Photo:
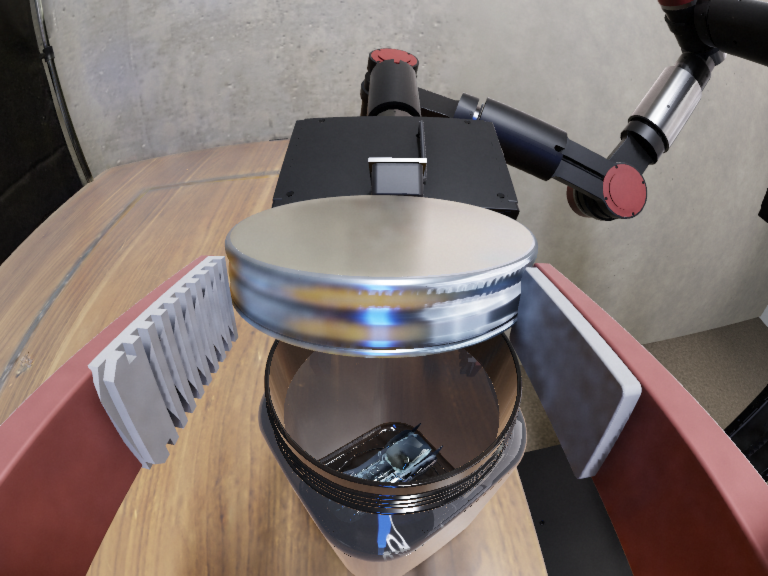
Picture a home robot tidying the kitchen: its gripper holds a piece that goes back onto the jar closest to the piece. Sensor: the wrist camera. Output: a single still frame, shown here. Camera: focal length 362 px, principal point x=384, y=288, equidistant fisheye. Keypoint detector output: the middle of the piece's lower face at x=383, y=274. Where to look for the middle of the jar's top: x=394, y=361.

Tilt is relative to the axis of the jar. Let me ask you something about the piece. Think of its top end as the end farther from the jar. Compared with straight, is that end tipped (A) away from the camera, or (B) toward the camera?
A

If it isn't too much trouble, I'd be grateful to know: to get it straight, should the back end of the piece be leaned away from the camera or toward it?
Toward
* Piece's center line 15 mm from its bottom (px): x=383, y=222

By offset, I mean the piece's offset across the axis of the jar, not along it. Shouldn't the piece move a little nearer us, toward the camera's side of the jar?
Yes

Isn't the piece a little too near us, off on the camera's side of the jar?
No
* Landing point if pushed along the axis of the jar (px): x=382, y=326
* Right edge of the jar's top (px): x=520, y=361
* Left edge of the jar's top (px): x=266, y=356
